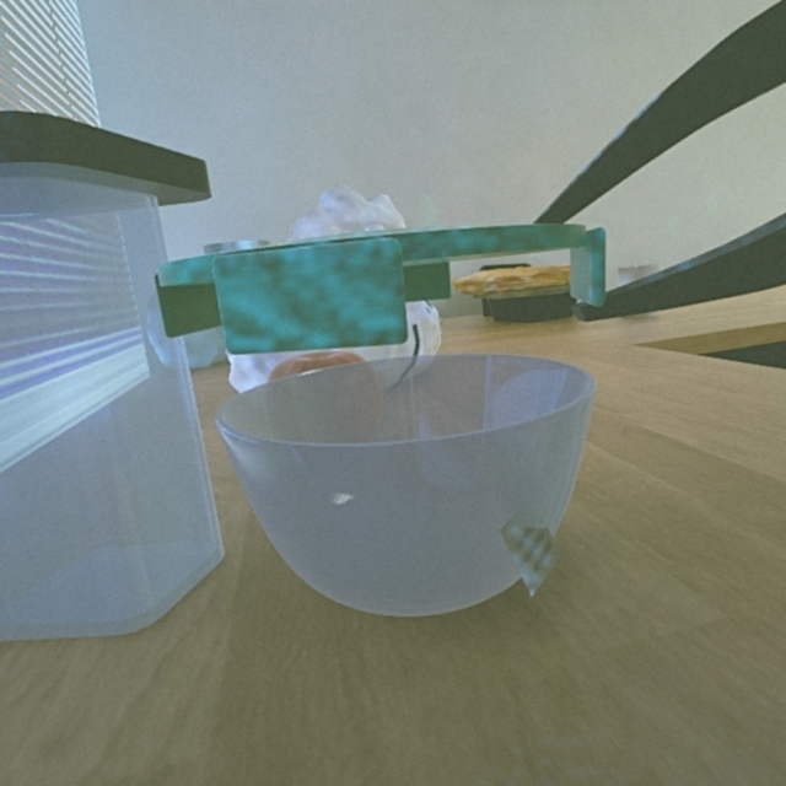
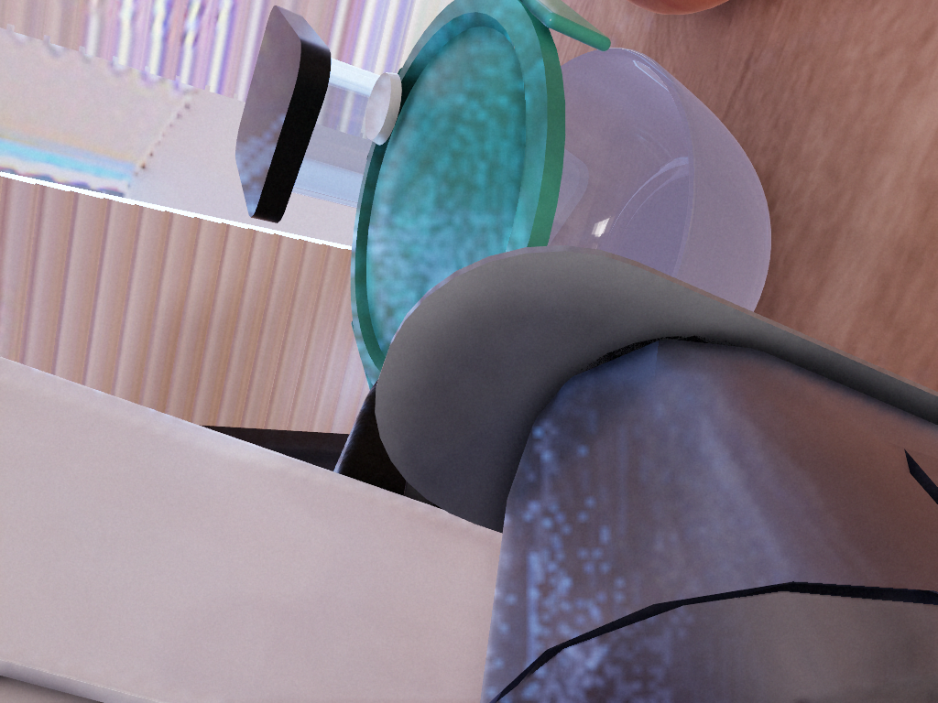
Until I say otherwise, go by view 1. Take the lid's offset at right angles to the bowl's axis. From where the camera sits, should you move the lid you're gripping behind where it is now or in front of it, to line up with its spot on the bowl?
Behind
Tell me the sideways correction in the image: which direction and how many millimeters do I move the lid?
Right, 6.3 mm
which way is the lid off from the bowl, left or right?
left
